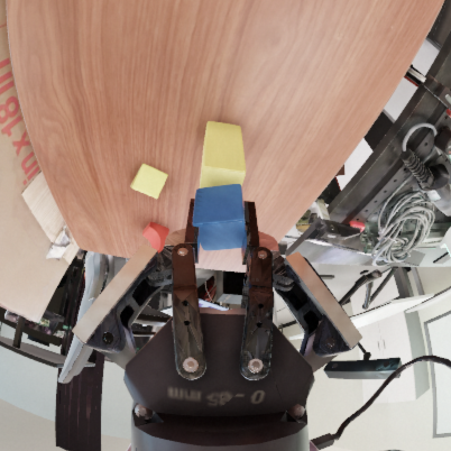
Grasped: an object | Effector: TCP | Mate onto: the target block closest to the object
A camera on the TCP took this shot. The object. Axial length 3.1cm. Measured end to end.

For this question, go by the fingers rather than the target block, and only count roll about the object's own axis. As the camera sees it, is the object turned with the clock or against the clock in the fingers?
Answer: against
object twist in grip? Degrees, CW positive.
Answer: -13°
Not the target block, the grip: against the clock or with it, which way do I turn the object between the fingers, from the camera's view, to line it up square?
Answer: with
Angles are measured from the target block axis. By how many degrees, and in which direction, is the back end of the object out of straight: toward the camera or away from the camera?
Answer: 3°, toward the camera
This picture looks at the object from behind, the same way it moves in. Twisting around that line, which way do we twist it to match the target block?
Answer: Clockwise.
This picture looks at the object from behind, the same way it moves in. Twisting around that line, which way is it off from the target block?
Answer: Counterclockwise.
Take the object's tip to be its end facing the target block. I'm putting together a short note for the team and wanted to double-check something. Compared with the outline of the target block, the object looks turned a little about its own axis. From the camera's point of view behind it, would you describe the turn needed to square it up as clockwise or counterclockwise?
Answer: Clockwise
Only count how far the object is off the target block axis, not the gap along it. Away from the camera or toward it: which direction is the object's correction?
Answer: Toward the camera.
